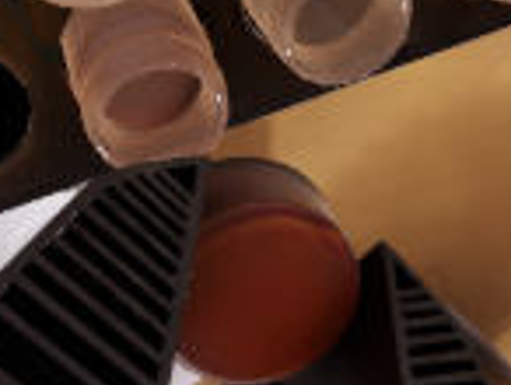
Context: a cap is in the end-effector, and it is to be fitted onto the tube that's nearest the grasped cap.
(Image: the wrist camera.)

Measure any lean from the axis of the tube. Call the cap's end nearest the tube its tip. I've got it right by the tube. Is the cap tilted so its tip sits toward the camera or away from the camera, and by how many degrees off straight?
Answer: Tip away from the camera, 15°

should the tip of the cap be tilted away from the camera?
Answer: no

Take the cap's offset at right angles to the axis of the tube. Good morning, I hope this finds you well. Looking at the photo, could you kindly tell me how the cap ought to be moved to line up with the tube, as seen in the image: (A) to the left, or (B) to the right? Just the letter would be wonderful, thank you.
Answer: A

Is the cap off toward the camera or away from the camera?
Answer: away from the camera
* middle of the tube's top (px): [161, 122]
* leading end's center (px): [236, 249]
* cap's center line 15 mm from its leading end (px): [257, 300]
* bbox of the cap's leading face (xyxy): [134, 154, 333, 334]
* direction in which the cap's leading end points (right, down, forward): [-0.16, -0.45, 0.88]
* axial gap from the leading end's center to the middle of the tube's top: 35.7 mm
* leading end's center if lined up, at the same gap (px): [207, 251]
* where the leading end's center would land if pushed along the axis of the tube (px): [185, 121]
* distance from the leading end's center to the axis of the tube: 4.5 mm
